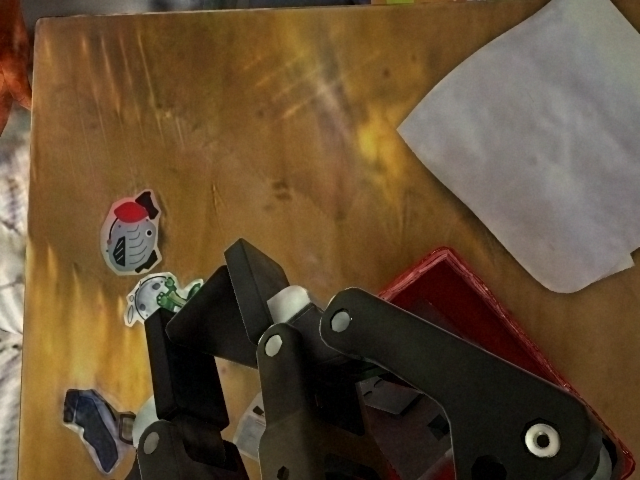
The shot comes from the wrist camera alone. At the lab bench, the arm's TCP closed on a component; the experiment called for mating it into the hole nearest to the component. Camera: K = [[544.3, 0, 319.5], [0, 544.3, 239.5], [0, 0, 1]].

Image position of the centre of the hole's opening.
(410, 392)

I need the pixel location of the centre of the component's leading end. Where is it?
(412, 392)

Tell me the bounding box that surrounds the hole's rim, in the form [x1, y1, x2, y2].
[383, 364, 437, 420]

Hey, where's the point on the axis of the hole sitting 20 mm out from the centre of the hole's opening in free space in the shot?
(396, 386)

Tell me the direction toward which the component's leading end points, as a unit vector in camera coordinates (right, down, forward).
[0.51, 0.38, 0.77]

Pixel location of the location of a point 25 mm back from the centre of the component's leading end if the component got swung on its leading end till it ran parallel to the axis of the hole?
(394, 385)

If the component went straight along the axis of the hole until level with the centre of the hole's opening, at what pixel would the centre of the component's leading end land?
(414, 393)

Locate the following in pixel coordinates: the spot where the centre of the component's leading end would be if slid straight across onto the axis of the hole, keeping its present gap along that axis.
(407, 391)

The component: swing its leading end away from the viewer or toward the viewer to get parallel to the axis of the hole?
Away

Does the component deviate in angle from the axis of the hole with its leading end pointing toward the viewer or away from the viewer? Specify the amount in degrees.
3 degrees toward

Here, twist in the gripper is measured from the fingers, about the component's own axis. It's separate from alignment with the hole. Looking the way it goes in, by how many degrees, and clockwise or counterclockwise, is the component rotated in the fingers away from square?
It's rotated 9° counterclockwise away from square.

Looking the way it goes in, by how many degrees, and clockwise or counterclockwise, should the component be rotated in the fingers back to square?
It should be rotated 9° clockwise back to square.

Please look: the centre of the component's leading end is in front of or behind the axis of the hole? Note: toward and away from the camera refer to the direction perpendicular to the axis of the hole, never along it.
In front

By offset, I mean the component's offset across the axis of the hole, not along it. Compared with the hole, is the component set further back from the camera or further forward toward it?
Further forward
